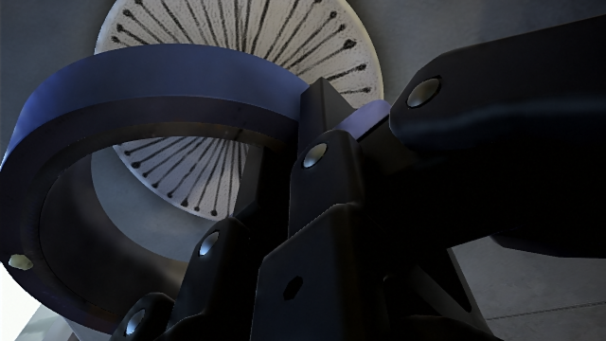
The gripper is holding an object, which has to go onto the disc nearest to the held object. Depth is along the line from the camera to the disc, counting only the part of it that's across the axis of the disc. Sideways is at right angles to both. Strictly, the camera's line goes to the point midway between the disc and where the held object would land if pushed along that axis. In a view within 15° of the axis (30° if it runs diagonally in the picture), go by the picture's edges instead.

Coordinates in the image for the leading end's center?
(194, 187)

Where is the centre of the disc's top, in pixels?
(237, 110)

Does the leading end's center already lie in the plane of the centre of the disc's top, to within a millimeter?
No

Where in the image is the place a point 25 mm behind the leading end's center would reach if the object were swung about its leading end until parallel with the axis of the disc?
(170, 239)

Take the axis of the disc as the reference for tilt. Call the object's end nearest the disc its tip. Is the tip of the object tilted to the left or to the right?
The tip is tilted to the left.

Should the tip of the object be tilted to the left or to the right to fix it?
The tip should be tilted to the right.

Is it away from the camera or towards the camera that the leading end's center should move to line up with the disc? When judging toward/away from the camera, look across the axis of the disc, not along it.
Towards

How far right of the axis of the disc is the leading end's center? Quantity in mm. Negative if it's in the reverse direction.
-2.7

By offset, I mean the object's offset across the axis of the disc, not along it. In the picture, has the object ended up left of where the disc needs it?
Yes

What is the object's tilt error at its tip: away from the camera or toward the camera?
The tip is off by 5° toward the camera.
